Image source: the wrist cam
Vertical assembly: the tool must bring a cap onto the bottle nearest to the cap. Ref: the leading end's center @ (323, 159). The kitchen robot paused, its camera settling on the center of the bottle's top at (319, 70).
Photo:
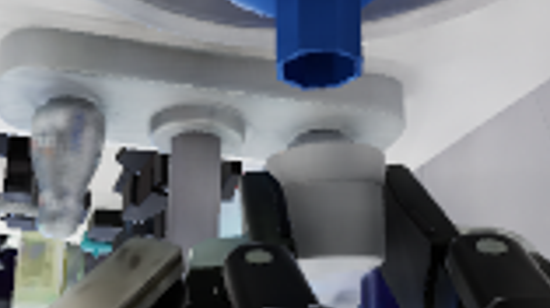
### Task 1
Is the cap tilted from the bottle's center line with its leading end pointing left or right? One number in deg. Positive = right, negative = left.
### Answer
-3
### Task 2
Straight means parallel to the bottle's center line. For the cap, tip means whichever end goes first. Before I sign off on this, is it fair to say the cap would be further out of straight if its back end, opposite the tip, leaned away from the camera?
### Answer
Yes
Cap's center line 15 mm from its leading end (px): (329, 228)
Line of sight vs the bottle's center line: 62°
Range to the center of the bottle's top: 18.0 cm
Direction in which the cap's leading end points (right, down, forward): [-0.02, -0.96, 0.27]
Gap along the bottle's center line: 22 mm
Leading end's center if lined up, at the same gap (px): (322, 159)
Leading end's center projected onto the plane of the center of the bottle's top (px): (320, 71)
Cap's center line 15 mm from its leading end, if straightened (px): (325, 226)
